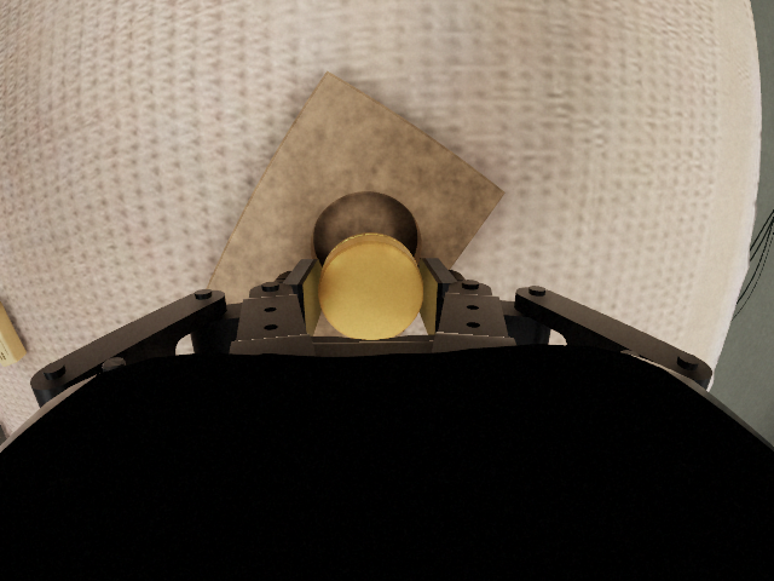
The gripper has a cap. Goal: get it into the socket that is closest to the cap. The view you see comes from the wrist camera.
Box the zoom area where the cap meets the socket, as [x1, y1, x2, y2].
[260, 140, 520, 400]
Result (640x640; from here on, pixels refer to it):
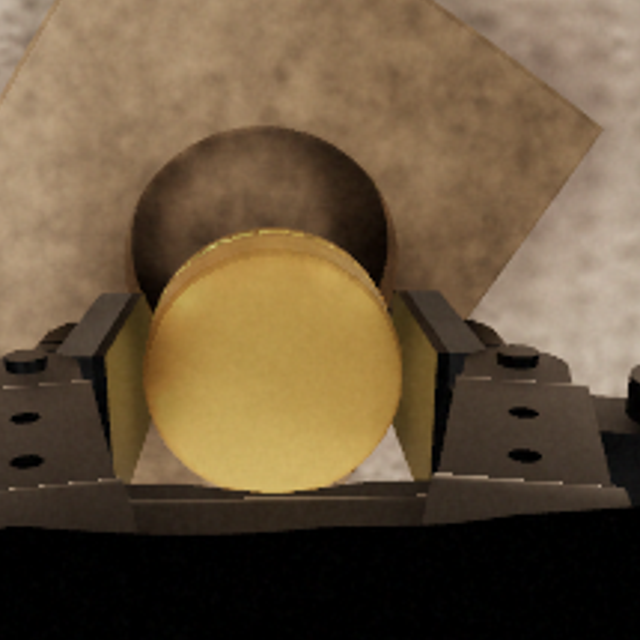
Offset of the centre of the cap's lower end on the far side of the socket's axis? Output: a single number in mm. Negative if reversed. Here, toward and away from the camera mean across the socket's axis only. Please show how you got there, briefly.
Leading end at [270, 346], socket at [261, 264]
Gap along the axis ≈ 3.6 mm
Pushed straight in, it lands at [270, 338]
Its miss has a component of 75.1 px away from the camera
Scale that way ≈ 5.71 px/mm
Offset = 75.1 / 5.71 = 13.2 mm
Final answer: 13.2
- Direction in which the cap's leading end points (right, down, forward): [-0.07, -0.32, 0.95]
